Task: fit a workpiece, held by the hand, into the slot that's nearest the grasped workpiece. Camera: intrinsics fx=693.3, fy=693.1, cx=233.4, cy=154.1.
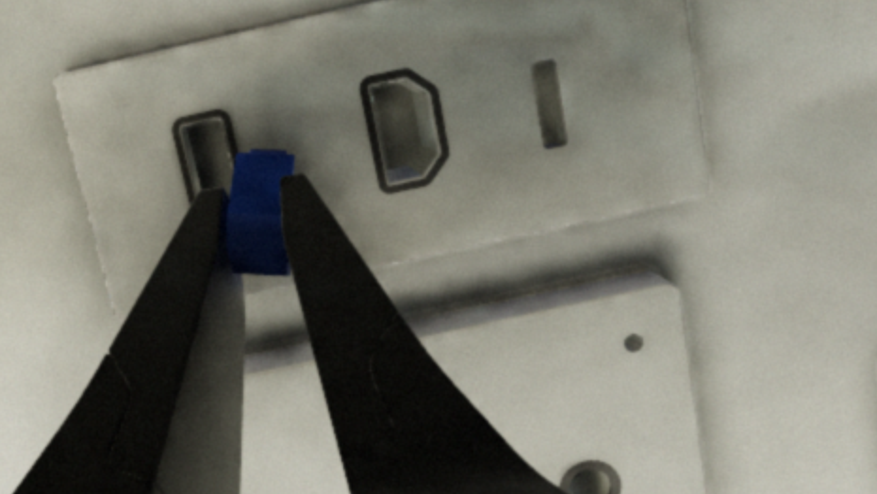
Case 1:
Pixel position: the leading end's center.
x=267, y=197
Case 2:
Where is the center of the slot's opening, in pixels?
x=212, y=173
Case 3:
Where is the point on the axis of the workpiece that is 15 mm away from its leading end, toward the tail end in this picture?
x=262, y=222
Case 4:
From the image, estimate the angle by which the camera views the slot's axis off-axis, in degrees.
10
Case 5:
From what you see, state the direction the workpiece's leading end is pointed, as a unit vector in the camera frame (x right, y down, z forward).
[0.11, -0.22, 0.97]
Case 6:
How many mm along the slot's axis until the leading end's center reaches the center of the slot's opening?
Can't tell exactly from nearly end-on: probably 0 to 7 mm. A side view would settle it.
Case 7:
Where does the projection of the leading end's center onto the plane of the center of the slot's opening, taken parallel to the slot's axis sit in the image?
x=266, y=193
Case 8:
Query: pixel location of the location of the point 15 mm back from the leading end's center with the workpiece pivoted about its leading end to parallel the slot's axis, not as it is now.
x=272, y=216
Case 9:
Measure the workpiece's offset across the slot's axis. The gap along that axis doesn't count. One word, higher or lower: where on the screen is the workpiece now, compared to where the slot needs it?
lower
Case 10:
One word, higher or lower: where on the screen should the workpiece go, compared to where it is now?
higher
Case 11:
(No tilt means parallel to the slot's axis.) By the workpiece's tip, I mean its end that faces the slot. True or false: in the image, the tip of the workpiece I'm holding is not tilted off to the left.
True
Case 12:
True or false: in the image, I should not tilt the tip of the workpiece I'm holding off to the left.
False
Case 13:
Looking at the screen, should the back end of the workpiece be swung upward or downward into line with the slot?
upward
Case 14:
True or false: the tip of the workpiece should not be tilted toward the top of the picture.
True
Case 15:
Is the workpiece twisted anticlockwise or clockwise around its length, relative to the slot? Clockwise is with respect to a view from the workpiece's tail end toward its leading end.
Clockwise
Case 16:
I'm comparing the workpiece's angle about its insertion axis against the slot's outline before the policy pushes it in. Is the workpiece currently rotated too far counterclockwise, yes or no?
No.
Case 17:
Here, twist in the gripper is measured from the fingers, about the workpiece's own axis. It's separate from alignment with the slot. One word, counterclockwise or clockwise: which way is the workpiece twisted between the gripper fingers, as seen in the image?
clockwise
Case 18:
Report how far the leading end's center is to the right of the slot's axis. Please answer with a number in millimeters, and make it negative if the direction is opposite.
10.3
